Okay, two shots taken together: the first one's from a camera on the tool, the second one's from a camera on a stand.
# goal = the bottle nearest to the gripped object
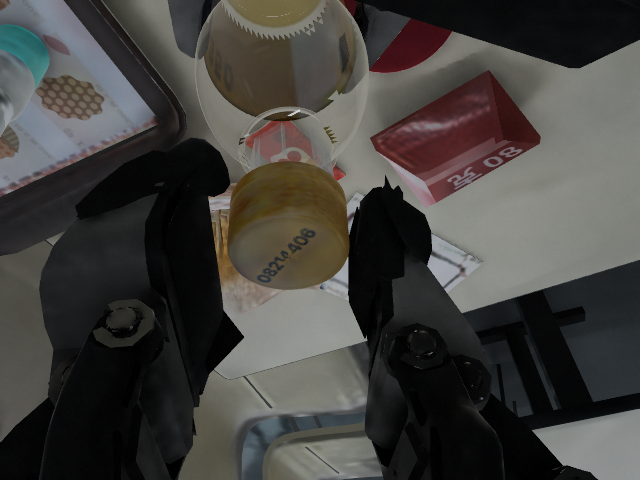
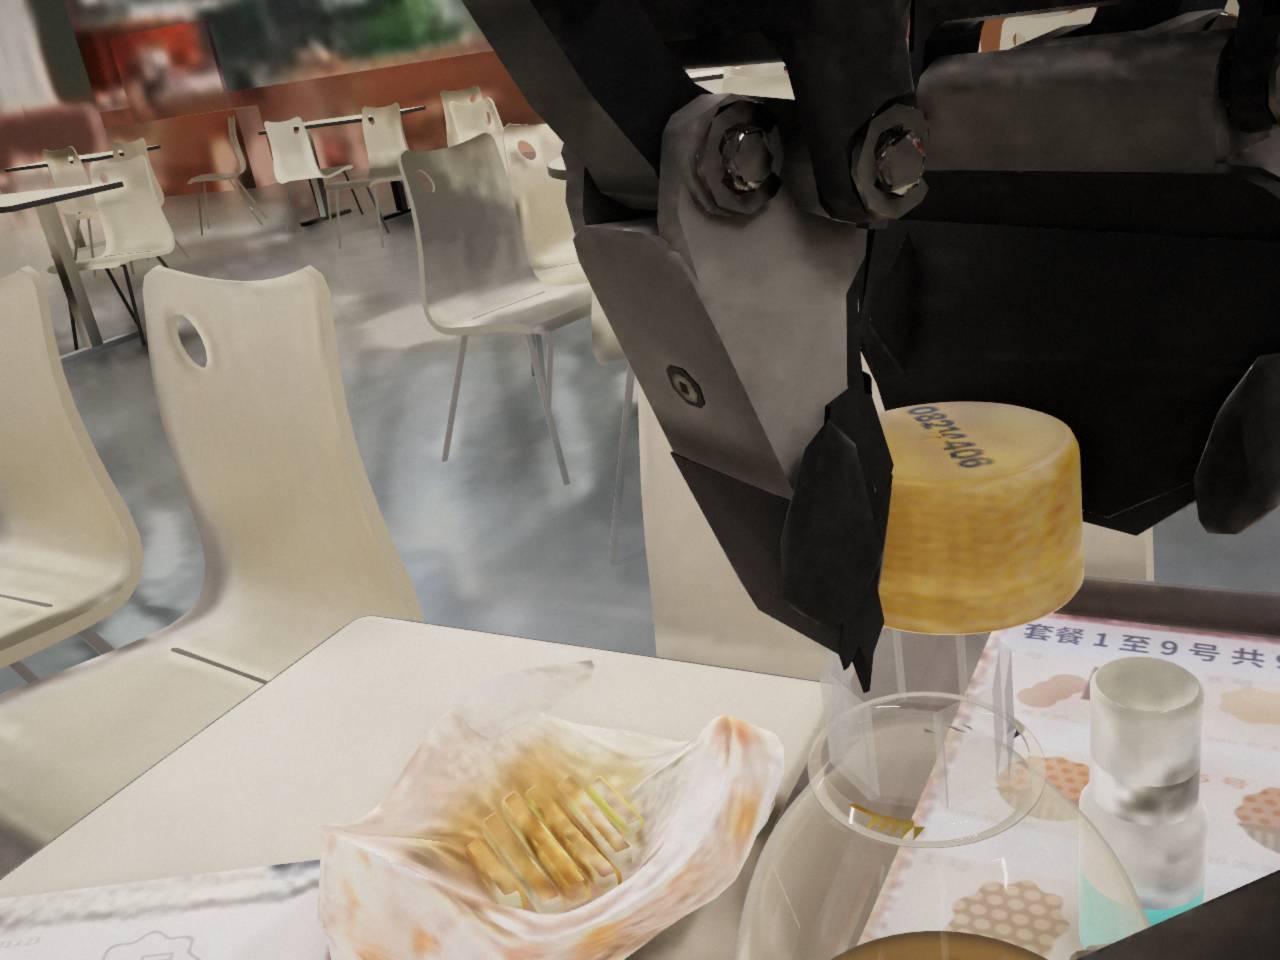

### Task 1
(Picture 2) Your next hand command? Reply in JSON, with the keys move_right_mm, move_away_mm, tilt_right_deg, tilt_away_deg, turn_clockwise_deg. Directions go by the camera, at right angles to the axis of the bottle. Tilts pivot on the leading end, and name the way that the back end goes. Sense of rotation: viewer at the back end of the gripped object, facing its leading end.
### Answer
{"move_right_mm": -4.8, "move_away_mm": 2.4, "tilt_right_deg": 0, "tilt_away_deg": -3, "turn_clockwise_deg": 0}
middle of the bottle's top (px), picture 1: (292, 185)
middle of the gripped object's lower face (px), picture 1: (288, 204)
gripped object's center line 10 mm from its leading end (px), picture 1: (288, 233)
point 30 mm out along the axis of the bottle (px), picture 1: (297, 266)
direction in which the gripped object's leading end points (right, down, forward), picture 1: [-0.04, -0.74, 0.67]
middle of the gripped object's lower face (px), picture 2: (950, 574)
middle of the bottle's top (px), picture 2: (915, 661)
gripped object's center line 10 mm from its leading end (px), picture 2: (946, 496)
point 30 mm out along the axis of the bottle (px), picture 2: (900, 441)
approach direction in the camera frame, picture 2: [0.16, 0.91, 0.39]
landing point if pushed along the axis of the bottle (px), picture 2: (955, 672)
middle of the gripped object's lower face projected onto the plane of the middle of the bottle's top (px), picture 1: (286, 171)
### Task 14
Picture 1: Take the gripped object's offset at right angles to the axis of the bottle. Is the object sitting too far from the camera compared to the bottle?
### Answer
No
